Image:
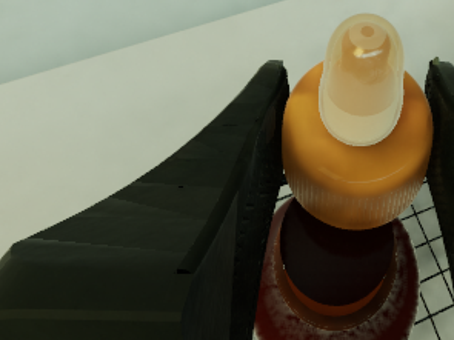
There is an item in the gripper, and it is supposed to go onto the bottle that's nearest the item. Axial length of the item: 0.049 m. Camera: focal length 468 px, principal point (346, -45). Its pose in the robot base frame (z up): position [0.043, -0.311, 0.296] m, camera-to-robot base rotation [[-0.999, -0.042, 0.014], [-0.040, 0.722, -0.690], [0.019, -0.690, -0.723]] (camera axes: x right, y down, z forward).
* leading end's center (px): (354, 150)
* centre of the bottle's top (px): (336, 235)
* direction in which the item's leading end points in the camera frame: [-0.02, 0.70, 0.71]
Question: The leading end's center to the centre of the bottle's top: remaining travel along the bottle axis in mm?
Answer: Can't tell exactly from nearly end-on: probably 0 to 13 mm. A side view would help.
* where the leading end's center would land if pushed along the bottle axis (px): (353, 161)
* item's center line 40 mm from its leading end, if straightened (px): (362, 57)
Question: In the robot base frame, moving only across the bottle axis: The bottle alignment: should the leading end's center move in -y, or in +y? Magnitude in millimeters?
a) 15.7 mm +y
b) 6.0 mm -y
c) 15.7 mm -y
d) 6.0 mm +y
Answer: a
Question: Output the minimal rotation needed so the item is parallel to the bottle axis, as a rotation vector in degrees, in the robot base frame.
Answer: [-1, 0, 0]
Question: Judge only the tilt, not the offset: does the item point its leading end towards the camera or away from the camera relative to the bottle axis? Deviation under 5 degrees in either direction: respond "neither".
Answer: neither
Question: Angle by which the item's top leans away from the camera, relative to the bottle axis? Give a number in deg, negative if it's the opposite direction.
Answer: 1
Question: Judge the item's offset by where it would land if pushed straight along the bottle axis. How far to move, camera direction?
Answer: 15.7 mm toward the camera.
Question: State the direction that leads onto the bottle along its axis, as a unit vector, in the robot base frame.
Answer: [0.00, 0.00, -1.00]
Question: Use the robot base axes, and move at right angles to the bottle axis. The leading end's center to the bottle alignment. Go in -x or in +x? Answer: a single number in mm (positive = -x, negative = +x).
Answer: -3.2
